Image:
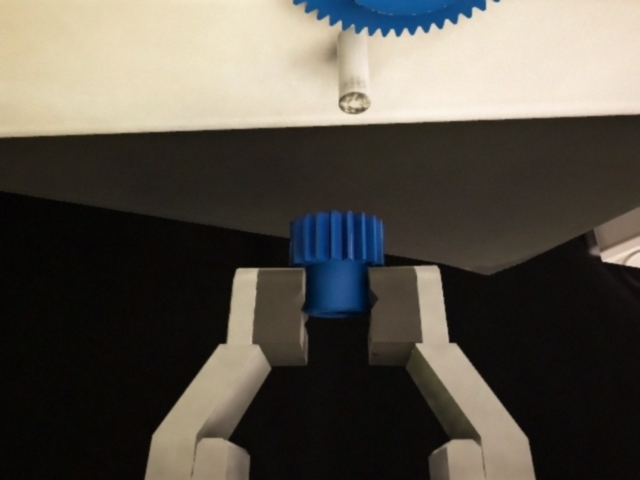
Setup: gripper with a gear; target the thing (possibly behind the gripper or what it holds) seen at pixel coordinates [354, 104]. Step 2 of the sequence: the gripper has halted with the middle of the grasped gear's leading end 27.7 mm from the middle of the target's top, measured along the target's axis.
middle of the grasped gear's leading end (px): (336, 224)
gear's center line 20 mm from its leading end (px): (337, 310)
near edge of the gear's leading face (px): (334, 209)
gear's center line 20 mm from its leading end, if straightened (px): (338, 307)
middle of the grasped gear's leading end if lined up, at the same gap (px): (358, 205)
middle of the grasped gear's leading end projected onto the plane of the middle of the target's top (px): (334, 128)
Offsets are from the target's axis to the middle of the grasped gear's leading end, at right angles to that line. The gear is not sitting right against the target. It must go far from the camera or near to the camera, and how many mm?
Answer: Near to the camera, by 8.9 mm.
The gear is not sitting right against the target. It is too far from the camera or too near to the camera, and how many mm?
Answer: Too far from the camera, by 8.9 mm.
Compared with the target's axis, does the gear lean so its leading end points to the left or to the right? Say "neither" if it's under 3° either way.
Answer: neither
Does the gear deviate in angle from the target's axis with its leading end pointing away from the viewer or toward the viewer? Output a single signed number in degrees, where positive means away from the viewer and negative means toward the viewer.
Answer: -9
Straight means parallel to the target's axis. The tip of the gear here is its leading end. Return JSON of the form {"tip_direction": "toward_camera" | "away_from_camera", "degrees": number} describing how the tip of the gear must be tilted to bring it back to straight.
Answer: {"tip_direction": "away_from_camera", "degrees": 9}
